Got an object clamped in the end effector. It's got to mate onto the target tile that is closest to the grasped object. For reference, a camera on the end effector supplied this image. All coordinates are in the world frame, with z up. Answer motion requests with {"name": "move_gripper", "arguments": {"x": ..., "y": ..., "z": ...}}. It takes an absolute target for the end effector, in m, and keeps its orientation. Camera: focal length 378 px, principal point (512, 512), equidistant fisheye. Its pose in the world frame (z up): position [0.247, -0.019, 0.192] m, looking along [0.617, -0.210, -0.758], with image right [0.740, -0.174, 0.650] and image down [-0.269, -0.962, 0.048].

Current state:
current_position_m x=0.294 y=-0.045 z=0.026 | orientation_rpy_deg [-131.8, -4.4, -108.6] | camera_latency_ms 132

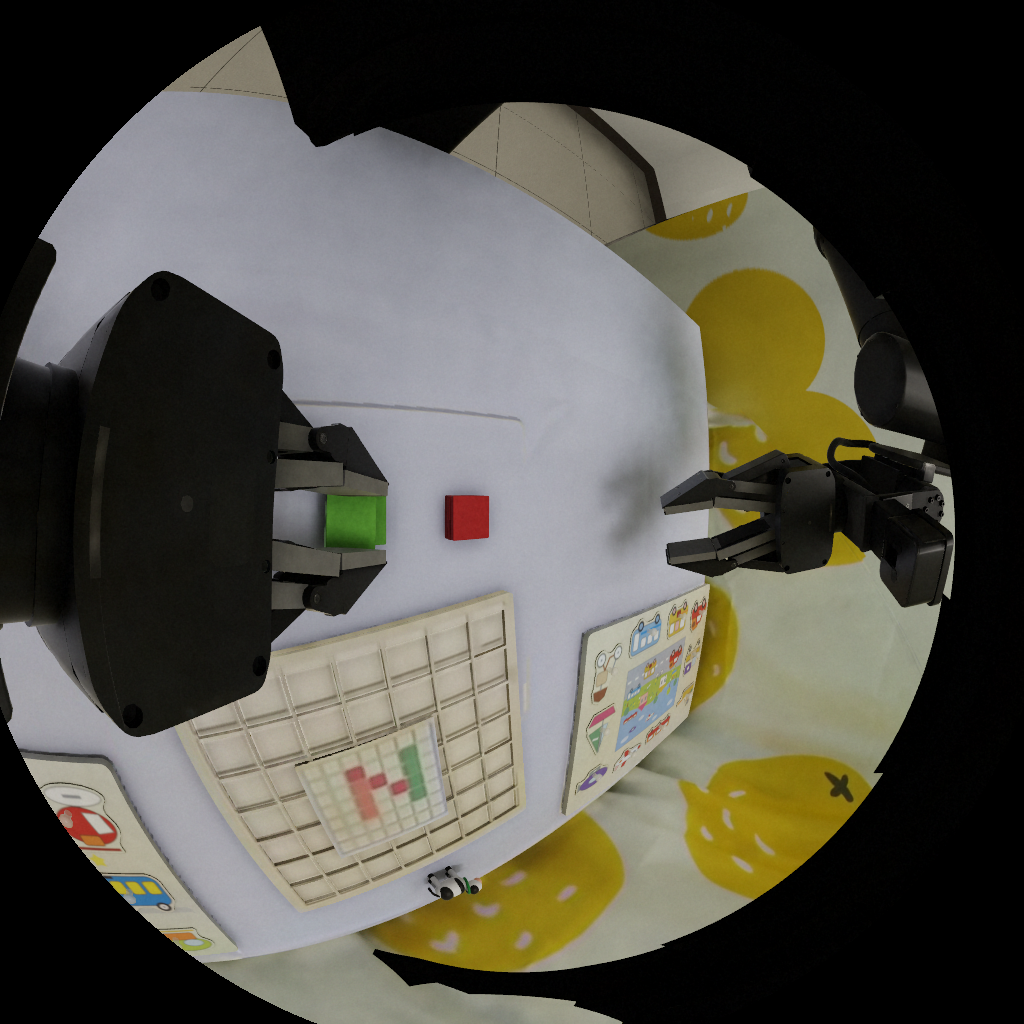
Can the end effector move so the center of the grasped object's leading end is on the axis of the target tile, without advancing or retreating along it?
{"name": "move_gripper", "arguments": {"x": 0.302, "y": -0.047, "z": 0.026}}
